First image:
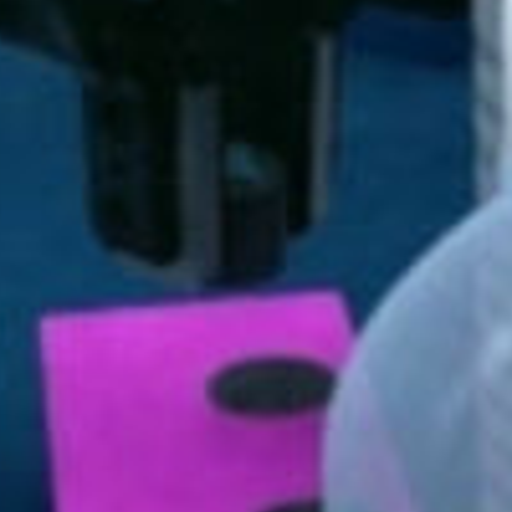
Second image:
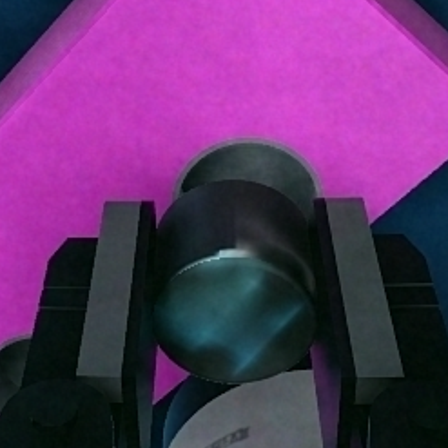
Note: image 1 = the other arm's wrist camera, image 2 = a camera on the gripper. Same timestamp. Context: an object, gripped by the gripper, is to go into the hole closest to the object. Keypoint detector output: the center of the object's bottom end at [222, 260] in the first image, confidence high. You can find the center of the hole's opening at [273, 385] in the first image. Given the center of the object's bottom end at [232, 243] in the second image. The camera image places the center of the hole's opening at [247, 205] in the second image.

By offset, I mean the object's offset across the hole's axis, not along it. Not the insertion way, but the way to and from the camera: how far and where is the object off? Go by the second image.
7 mm too close to the camera
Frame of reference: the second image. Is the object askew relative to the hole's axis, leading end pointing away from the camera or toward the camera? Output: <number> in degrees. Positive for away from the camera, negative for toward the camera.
-4
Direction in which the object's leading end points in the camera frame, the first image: [-0.09, 0.81, 0.58]
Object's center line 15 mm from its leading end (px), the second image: [234, 309]
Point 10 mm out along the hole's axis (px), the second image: [248, 236]
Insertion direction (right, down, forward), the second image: [0.10, -0.49, 0.87]
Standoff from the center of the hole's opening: 24 mm
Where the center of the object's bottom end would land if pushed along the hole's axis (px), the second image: [230, 167]
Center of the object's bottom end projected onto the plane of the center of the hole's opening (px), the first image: [232, 381]
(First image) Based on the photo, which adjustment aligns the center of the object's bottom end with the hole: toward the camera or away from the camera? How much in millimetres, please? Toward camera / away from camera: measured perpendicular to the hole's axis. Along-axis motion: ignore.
Toward, 3 mm
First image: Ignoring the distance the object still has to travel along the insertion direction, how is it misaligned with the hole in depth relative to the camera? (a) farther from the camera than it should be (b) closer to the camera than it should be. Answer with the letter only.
a
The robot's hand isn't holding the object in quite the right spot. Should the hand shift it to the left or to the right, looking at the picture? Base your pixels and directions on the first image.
It should shift it to the right.
